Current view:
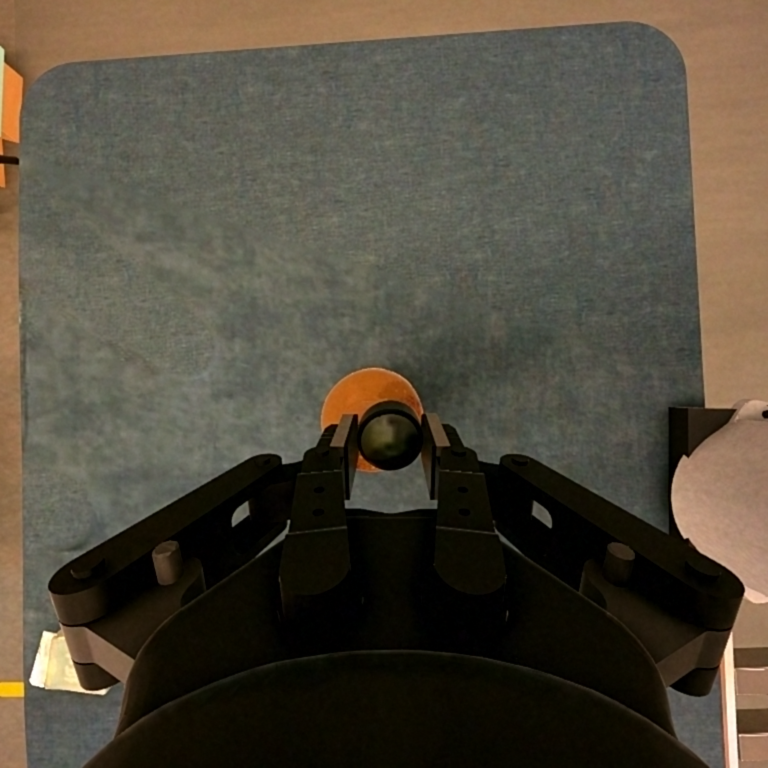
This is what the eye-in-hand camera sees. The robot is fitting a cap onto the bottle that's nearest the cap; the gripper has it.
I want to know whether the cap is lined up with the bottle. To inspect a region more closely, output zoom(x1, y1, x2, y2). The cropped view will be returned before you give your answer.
zoom(310, 350, 460, 500)
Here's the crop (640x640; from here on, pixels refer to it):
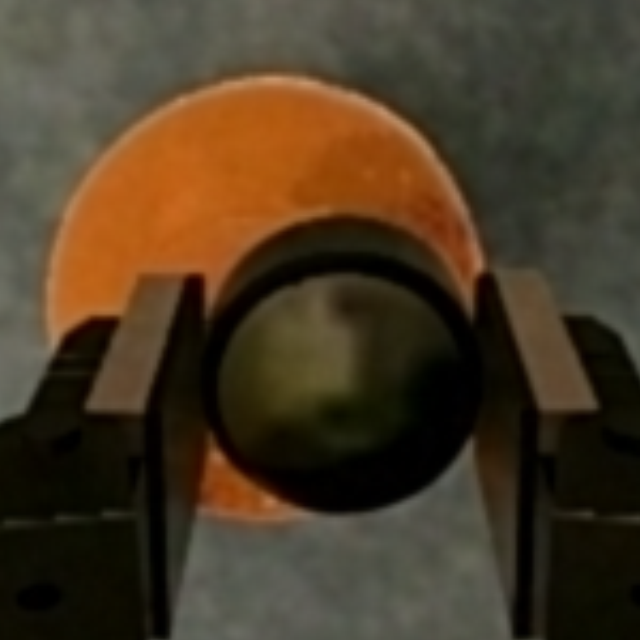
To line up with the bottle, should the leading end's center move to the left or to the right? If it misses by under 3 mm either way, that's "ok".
Left
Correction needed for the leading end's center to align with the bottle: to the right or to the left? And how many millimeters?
11 mm left
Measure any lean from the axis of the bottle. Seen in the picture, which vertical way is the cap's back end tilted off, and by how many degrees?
Down, 16°
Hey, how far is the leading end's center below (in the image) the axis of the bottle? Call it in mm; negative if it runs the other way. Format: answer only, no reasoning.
0
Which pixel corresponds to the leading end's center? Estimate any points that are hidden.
(340, 337)
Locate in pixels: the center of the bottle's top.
(243, 330)
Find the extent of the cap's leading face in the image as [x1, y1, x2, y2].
[208, 211, 471, 459]
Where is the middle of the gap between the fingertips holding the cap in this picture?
(340, 380)
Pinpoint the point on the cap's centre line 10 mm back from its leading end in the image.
(339, 372)
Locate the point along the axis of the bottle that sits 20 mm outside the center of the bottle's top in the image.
(229, 350)
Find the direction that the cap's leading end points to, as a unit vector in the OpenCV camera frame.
[0.03, -0.24, 0.97]
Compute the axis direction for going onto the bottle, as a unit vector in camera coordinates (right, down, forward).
[0.02, 0.02, 1.00]
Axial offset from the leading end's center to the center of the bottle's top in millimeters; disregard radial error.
Unclear when looking along the axis: roughly 2 to 20 mm. A look from the side would help.
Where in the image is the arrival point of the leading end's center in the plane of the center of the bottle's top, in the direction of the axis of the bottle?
(341, 333)
